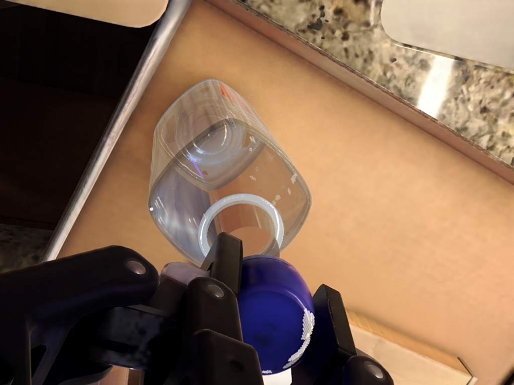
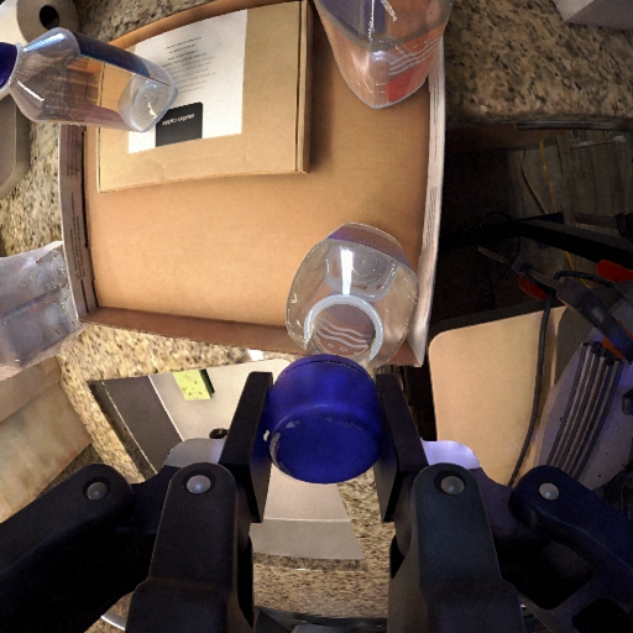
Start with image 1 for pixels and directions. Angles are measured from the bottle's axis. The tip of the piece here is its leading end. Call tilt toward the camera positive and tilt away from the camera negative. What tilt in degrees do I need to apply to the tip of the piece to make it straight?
+8°
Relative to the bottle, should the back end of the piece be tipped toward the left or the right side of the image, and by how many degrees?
Toward the right side, 4 degrees
